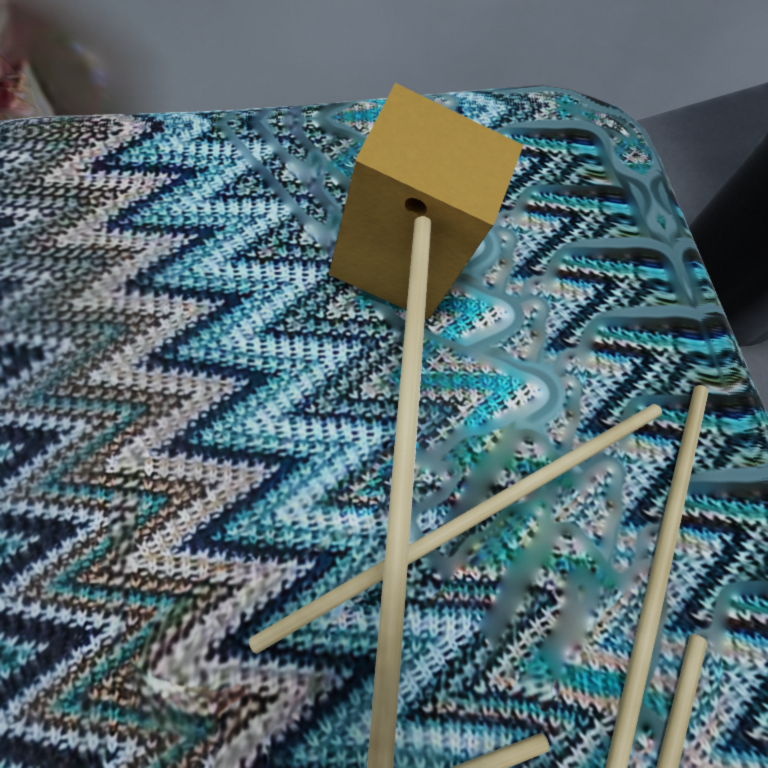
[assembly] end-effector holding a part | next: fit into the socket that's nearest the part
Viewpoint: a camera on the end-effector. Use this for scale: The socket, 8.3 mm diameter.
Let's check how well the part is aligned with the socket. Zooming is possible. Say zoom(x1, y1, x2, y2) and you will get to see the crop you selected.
zoom(370, 180, 490, 300)
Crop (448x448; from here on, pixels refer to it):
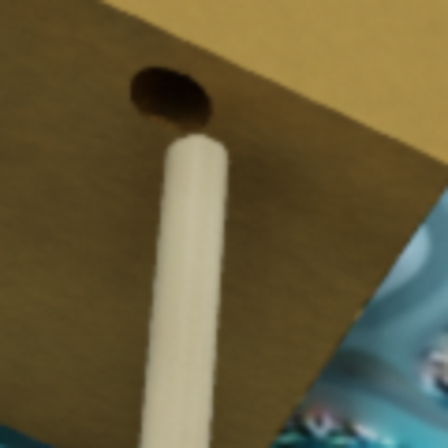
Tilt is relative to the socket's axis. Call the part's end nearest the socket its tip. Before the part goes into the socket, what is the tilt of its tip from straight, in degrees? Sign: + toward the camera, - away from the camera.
-4°
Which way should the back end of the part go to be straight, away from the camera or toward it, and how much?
Away from the camera, 4 degrees.
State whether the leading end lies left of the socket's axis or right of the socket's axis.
right
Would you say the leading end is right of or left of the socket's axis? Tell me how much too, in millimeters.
right, 4.3 mm
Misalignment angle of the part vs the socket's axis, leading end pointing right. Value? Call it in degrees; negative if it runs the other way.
-15
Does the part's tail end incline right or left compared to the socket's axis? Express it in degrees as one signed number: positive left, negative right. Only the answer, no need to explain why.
-15
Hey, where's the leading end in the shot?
[197, 149]
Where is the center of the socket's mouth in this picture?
[170, 100]
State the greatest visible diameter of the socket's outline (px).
88 px
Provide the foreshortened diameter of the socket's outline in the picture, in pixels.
57 px
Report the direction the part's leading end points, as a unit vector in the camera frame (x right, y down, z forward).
[0.09, -0.91, 0.40]
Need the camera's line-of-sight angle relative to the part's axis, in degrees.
50°
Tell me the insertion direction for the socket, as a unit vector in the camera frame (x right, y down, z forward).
[0.35, -0.86, 0.37]
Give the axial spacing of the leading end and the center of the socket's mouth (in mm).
3.0 mm
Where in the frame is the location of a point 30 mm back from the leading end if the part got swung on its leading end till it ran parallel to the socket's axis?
[90, 397]
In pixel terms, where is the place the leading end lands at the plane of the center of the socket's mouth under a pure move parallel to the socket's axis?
[207, 125]
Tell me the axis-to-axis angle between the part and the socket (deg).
15°
